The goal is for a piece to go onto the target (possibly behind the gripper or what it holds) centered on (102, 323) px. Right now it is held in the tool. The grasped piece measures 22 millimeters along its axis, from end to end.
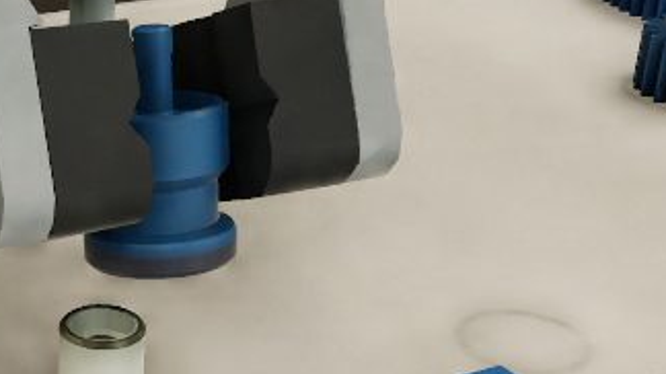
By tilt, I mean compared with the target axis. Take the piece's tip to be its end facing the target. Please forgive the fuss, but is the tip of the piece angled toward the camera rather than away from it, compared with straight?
Yes
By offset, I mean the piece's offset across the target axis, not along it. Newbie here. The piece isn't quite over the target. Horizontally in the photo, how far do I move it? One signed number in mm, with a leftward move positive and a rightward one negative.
+5.3 mm
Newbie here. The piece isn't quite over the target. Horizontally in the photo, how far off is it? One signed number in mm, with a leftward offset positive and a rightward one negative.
-5.3 mm
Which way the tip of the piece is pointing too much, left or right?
It points too much to the right.
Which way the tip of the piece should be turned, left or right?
It should be turned to the left.
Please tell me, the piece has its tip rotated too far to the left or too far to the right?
Too far to the right.
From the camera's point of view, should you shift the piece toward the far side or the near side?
The near side
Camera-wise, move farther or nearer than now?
Nearer
